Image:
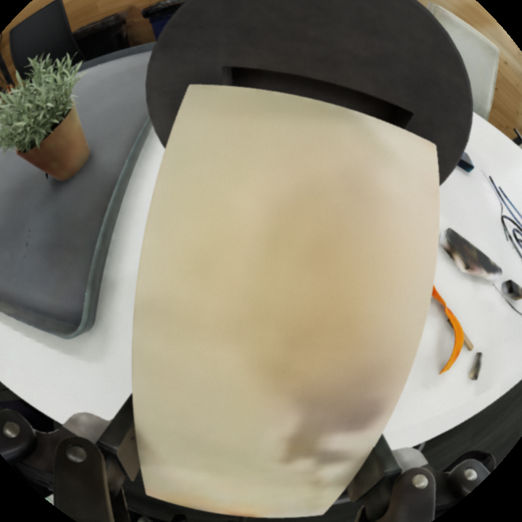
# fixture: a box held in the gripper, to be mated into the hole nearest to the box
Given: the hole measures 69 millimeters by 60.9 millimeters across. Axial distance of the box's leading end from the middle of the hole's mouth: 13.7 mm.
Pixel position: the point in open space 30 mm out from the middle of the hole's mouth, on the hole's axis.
(300, 201)
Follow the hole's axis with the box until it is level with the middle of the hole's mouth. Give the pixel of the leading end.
(305, 128)
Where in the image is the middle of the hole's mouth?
(306, 143)
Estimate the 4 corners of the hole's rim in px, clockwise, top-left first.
(221, 66), (414, 113), (354, 200), (229, 173)
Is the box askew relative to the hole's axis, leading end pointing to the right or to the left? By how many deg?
Right, 1 degree
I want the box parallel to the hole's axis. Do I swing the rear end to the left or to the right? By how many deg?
Right, 1 degree
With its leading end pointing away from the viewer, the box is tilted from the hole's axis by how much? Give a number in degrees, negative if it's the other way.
-19
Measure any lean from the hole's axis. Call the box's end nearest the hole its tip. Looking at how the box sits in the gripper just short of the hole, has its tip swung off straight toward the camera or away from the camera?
Its tip has swung 19° toward the camera.
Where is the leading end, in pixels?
(303, 151)
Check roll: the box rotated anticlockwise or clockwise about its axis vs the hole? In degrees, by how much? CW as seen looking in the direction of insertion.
Clockwise, 1 degree
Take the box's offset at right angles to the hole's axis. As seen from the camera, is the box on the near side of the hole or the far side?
near
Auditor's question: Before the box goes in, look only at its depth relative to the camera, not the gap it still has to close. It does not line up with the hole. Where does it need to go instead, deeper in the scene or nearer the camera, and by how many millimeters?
Deeper in the scene, 8 mm
